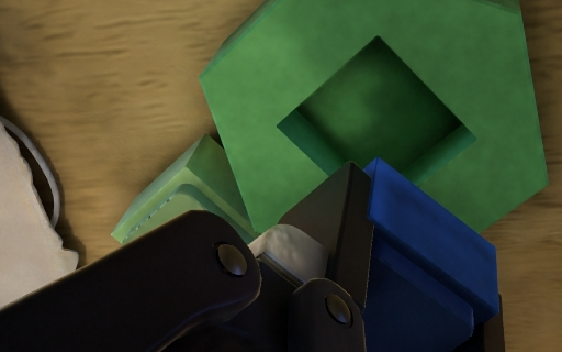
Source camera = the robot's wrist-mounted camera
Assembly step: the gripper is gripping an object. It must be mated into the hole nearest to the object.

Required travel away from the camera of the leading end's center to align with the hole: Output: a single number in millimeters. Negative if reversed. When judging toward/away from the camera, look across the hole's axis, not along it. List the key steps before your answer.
Leading end at [386, 248], hole at [375, 132]
Gap along the axis ≈ 29.8 mm
Pushed straight in, it lands at [396, 177]
Its miss has a component of 41.3 px further from the camera
Scale that way ≈ 3.8 px/mm
Offset = 41.3 / 3.8 = 10.9 mm
Final answer: -10.9

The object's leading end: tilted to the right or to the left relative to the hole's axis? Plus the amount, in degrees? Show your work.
Leading end at [386, 248]
20 mm back along its center line: [378, 315]
If it were straight, that would be at [377, 308]
The difference has a component of 2.7 px to the right
At about 5.38 px/mm, that's 2.7 / 5.38 = 0.5 mm
Its tail end leans asin(0.5 / 20) = 1° that way, so its leading end points to the left
Final answer: Left, 1°

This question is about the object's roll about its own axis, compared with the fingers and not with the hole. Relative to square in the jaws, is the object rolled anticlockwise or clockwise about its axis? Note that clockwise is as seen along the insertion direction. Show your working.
Across its leading end, its midline runs from [325, 204] to [443, 289]
Square in the fingers, that would run from [330, 199] to [437, 293]
So it's rolled about 5° anticlockwise
Final answer: Anticlockwise

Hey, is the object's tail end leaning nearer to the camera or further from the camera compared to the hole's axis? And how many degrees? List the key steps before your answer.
Leading end at [386, 248]
20 mm back along its center line: [378, 315]
If it were straight, that would be at [377, 308]
The difference has a component of 7.4 px further from the camera
At about 4.26 px/mm, that's 7.4 / 4.26 = 1.7 mm
Its tail end leans asin(1.7 / 20) = 5° that way, so its leading end points nearer to the camera
Final answer: Further, 5°

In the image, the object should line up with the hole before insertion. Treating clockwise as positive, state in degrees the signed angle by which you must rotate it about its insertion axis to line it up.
+5°

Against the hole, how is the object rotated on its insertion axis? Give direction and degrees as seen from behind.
Anticlockwise 5°

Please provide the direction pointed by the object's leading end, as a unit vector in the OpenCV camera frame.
[0.08, -0.57, 0.82]

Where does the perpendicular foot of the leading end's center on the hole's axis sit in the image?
[362, 198]

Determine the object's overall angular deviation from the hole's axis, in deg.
5°
